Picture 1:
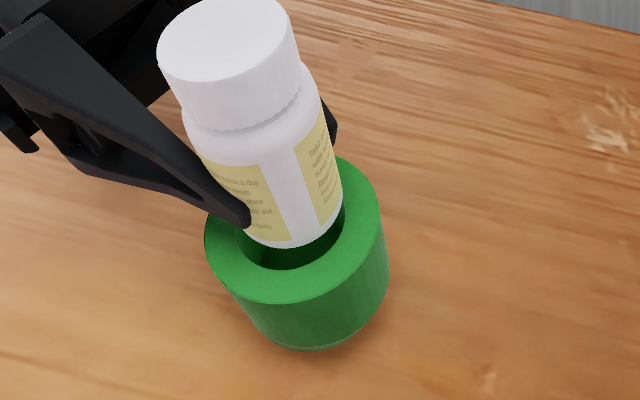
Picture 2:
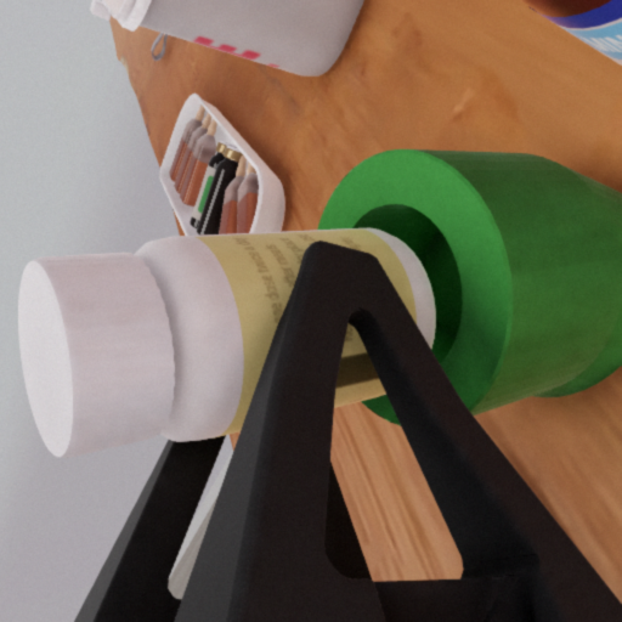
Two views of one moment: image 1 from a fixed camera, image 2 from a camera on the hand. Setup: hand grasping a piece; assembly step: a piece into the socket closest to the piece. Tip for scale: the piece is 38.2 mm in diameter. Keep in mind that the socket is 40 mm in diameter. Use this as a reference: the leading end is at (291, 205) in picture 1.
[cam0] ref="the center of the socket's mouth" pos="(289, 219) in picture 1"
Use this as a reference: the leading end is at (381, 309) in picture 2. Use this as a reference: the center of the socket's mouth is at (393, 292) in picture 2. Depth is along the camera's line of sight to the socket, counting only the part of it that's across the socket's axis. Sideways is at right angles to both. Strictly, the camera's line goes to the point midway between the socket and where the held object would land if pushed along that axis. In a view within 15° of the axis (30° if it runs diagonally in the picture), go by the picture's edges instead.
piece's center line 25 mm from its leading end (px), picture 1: (273, 162)
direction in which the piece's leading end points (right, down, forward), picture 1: [0.18, 0.55, 0.81]
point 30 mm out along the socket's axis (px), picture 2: (285, 308)
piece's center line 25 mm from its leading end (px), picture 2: (292, 322)
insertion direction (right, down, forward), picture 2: [0.80, -0.12, 0.59]
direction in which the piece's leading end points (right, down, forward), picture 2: [0.81, -0.11, 0.58]
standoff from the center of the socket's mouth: 1 mm
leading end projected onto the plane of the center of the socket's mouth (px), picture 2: (386, 309)
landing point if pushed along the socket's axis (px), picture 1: (292, 207)

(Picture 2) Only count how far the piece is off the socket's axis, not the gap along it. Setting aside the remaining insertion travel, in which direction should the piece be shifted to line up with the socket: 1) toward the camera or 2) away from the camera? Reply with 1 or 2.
1

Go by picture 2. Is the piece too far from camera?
Yes

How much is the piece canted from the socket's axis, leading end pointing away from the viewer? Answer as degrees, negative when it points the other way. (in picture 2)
-0.6

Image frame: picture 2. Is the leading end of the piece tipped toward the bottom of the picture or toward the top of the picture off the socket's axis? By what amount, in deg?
1.0° down
